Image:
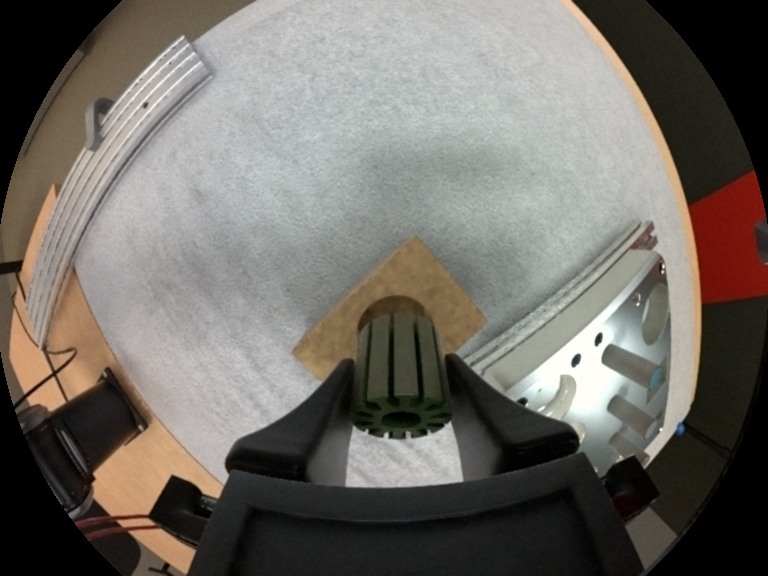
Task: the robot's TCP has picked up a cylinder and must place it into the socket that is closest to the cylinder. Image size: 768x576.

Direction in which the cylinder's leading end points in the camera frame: [0.02, -0.57, 0.82]
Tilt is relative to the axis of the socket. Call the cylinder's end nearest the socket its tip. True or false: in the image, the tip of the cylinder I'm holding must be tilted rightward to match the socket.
False
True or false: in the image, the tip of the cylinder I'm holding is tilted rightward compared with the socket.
True
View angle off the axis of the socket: 19 deg
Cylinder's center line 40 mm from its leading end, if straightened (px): (413, 381)
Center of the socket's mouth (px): (396, 334)
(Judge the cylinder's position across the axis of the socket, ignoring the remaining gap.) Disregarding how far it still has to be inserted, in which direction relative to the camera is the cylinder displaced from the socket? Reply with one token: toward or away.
toward
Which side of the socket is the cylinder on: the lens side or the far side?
the lens side
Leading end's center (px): (399, 342)
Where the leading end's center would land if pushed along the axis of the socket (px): (395, 331)
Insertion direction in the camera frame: [-0.07, -0.15, 0.99]
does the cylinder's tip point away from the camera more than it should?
no
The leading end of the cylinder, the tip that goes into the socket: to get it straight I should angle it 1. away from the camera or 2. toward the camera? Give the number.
1
